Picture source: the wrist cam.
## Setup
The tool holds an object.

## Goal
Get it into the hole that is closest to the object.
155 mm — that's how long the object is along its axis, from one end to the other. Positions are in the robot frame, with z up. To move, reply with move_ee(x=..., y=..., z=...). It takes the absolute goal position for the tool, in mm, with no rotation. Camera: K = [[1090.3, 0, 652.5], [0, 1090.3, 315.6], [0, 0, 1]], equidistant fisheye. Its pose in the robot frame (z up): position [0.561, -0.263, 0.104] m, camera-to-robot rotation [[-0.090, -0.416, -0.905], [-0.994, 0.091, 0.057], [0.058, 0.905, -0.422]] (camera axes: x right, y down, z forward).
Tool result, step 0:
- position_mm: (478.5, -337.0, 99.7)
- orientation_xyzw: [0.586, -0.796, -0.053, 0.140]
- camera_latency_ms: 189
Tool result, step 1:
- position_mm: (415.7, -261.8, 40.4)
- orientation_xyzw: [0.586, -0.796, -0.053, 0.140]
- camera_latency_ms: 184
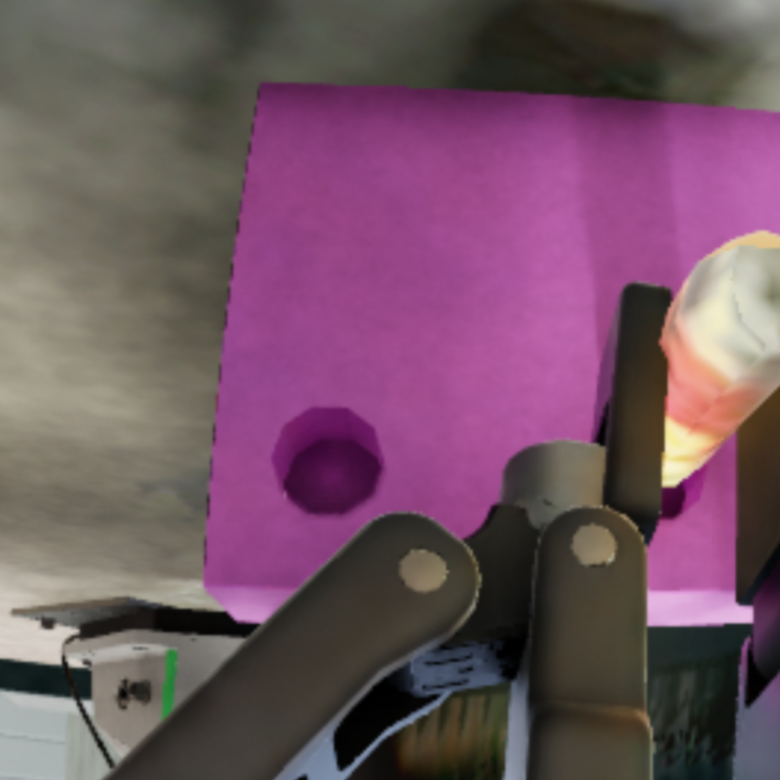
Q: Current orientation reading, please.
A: [0.586, -0.796, -0.053, 0.140]

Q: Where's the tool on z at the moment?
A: 40.4

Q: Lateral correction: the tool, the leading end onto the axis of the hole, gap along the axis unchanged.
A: move_ee(x=415.9, y=-261.2, z=45.0)
